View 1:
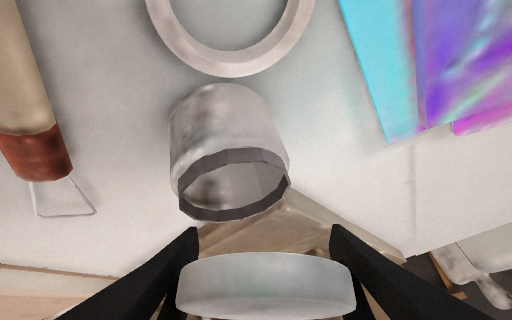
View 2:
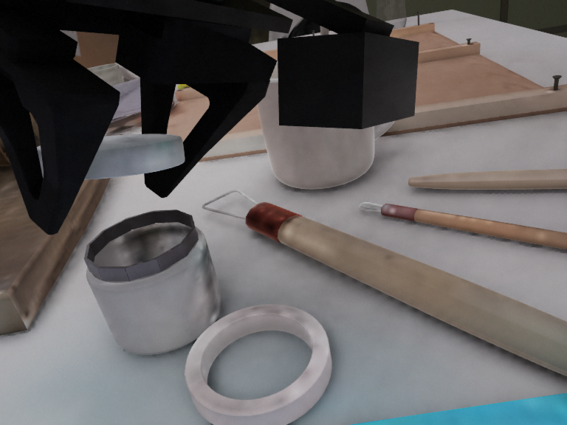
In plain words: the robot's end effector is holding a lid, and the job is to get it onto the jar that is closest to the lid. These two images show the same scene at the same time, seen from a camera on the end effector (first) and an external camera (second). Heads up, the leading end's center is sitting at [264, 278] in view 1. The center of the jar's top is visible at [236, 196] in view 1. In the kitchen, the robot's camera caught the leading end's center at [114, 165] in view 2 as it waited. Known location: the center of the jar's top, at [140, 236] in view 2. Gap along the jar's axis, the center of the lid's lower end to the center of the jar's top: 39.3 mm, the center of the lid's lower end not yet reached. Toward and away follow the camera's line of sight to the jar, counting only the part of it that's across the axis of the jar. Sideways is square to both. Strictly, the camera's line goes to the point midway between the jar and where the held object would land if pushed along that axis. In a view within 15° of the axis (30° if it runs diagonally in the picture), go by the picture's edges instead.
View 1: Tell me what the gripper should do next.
Tilt the lid's rear end 14 degrees right, pivoting on its leading end. Shift the lid 0.4 cm left and 0.5 cm to the far side. Then push it straight on.
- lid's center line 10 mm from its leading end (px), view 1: [264, 309]
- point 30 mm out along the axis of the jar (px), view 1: [250, 259]
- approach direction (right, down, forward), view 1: [-0.23, -0.76, 0.60]
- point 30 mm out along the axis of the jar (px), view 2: [120, 180]
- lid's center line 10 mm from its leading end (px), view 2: [111, 143]
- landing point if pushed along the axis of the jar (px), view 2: [142, 241]
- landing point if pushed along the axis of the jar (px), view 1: [243, 189]
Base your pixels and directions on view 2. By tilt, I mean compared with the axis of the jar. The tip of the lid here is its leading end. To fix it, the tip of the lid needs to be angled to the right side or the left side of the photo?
It needs to be angled to the right side.
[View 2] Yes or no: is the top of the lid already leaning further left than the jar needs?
no
